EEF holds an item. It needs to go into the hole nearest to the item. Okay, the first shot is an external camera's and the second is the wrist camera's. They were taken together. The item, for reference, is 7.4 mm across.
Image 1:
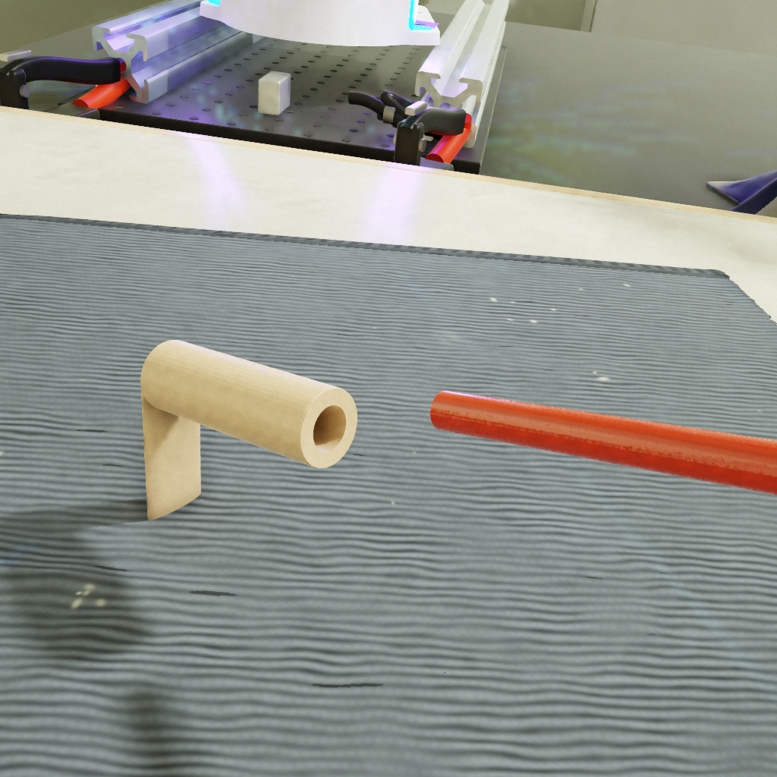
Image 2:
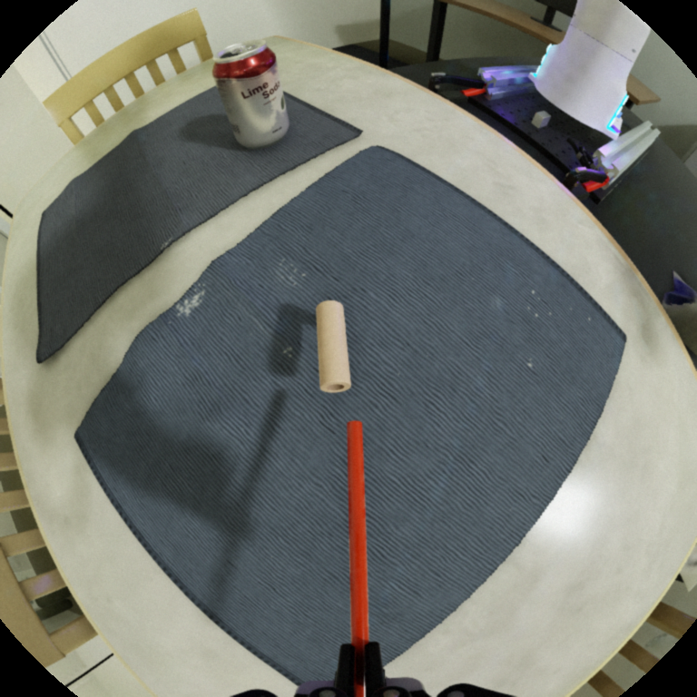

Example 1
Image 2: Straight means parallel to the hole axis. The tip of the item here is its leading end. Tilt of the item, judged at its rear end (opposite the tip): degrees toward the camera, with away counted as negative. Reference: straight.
8°
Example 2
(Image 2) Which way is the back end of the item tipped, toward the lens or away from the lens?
Toward the lens
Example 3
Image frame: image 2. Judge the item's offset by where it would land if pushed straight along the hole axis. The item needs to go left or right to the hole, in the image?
Left
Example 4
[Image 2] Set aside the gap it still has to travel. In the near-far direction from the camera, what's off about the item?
It's too near the camera.
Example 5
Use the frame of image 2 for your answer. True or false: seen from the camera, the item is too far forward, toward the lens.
True
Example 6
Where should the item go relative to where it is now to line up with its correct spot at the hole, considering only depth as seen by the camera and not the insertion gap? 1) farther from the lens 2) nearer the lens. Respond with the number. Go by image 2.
1
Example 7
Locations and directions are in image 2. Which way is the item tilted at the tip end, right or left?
Right
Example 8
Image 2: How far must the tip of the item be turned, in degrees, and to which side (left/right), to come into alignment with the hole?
4 degrees, left
